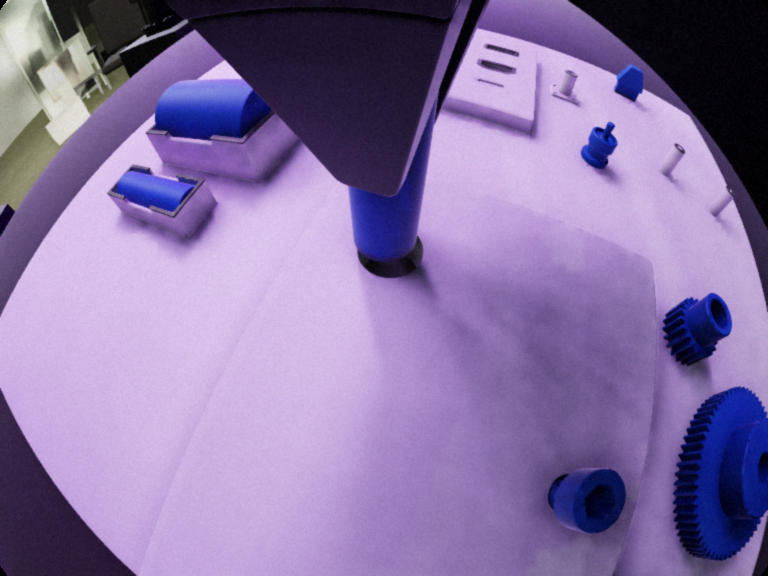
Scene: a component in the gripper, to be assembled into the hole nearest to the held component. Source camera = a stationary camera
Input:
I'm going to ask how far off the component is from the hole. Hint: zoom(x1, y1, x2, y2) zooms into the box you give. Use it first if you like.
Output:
zoom(320, 150, 460, 290)
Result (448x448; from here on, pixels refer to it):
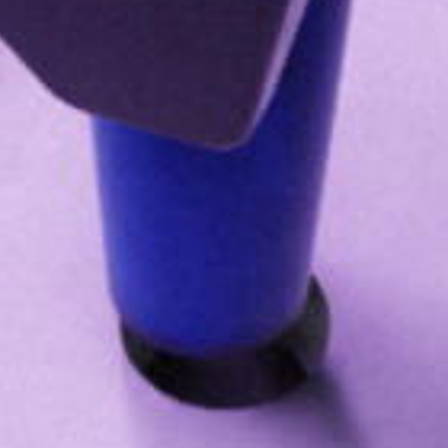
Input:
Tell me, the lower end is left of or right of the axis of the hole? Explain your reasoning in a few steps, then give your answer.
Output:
Lower end at [207, 277], hole at [225, 317]
Gap along the axis ≈ 2.2 mm
Pushed straight in, it lands at [207, 293]
Its miss has a component of 17.4 px left
Scale that way ≈ 12.37 px/mm
Offset = 17.4 / 12.37 = 1.4 mm
So: Left
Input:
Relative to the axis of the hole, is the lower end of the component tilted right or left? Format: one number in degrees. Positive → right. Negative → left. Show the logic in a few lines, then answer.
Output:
Lower end at [207, 277]
10 mm back along its center line: [209, 194]
If it were straight, that would be at [206, 194]
The difference has a component of 3.1 px right
At about 13.89 px/mm, that's 3.1 / 13.89 = 0.2 mm
Its back end leans asin(0.2 / 10) = 1° that way, so its lower end points left
So: -1
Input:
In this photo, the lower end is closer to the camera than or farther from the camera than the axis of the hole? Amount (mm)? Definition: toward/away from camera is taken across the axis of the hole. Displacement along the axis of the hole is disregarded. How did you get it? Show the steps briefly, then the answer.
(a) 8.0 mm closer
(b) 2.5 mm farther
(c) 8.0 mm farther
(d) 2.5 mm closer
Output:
Lower end at [207, 277], hole at [225, 317]
Gap along the axis ≈ 2.2 mm
Pushed straight in, it lands at [207, 293]
Its miss has a component of 24.7 px farther from the camera
Scale that way ≈ 10.04 px/mm
Offset = 24.7 / 10.04 = 2.5 mm
So: b
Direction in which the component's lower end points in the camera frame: [-0.01, 0.47, 0.88]
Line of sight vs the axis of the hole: 35°
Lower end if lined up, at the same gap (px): [225, 302]
